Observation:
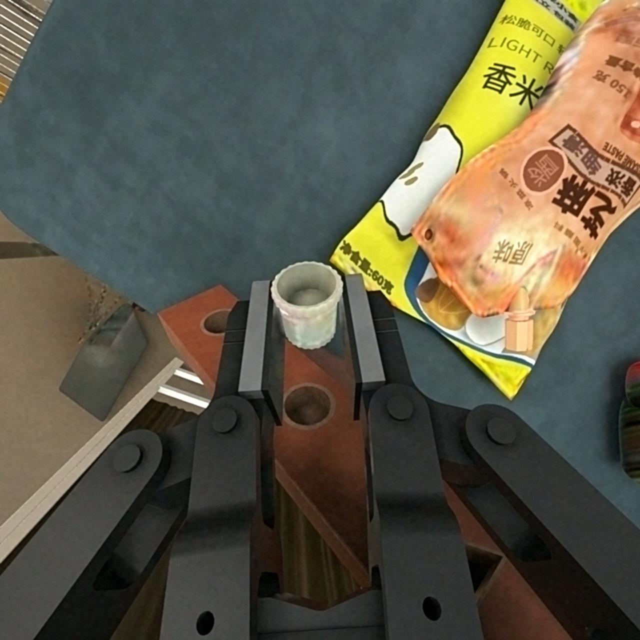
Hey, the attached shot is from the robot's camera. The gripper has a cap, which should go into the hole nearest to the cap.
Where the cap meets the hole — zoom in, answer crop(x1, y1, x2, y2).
crop(190, 230, 420, 460)
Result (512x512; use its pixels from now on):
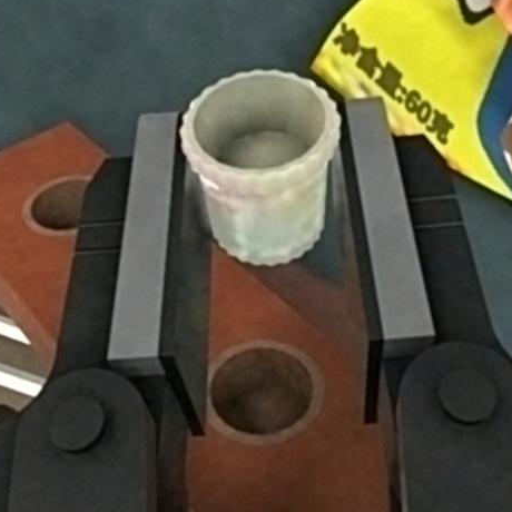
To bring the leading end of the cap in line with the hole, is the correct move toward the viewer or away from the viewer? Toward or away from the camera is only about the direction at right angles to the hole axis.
toward
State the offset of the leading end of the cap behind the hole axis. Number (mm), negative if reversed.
+3.8
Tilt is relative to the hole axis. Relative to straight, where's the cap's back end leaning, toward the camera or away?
It's leaning toward the camera.
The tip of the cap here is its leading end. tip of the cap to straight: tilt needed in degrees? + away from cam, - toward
-10°
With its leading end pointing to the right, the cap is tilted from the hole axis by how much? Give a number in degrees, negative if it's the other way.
+2
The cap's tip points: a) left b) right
b
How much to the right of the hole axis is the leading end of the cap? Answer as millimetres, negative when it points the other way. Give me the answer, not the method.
+3.5
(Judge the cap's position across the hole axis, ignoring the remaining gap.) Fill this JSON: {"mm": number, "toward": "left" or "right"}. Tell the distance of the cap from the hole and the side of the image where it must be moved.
{"mm": 3.5, "toward": "left"}
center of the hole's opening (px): (261, 388)
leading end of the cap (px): (268, 225)
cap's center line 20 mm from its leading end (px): (255, 129)
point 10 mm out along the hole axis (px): (257, 353)
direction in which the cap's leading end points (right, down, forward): [0.06, 0.63, 0.77]
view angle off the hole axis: 35°
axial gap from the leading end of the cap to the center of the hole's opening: 34.9 mm
